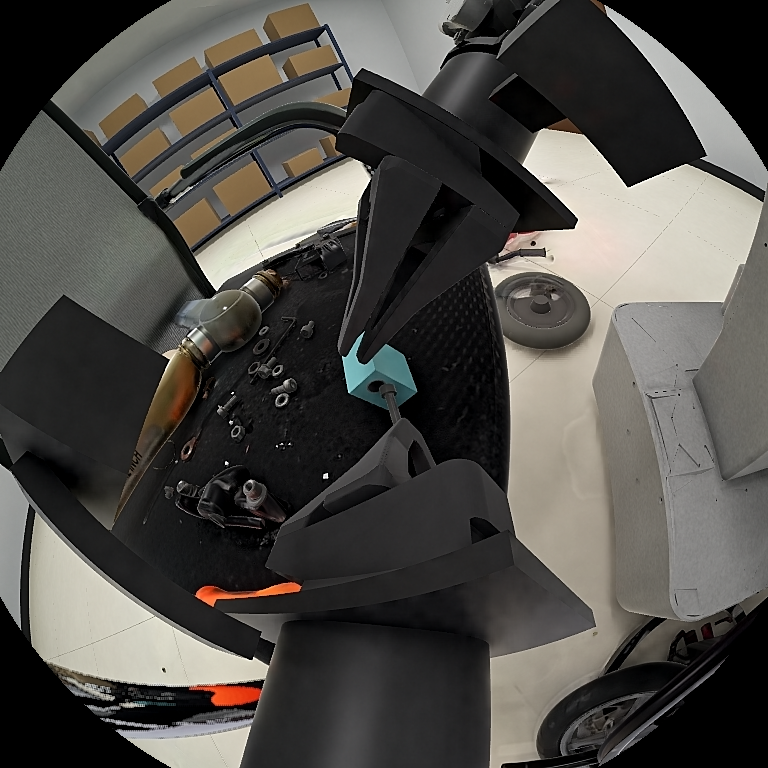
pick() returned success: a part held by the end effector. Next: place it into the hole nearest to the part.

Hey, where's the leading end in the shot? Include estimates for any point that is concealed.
[386, 386]
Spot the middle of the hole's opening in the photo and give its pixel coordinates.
[376, 386]
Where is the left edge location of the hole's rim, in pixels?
[368, 388]
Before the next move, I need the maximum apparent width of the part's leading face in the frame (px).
16 px
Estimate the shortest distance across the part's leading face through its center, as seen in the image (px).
8 px
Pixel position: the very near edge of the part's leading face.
[385, 382]
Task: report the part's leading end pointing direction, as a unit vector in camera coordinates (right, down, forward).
[-0.24, -0.82, 0.51]
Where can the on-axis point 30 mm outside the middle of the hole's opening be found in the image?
[388, 434]
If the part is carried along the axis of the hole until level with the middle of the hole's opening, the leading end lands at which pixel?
[385, 383]
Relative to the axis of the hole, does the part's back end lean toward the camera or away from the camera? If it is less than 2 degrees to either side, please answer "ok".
away
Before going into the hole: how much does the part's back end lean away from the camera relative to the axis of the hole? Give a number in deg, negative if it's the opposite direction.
9.2
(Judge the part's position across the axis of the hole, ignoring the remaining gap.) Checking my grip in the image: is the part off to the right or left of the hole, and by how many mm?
Right, 5.0 mm
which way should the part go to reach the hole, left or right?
left
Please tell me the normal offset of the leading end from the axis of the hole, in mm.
5.0 mm
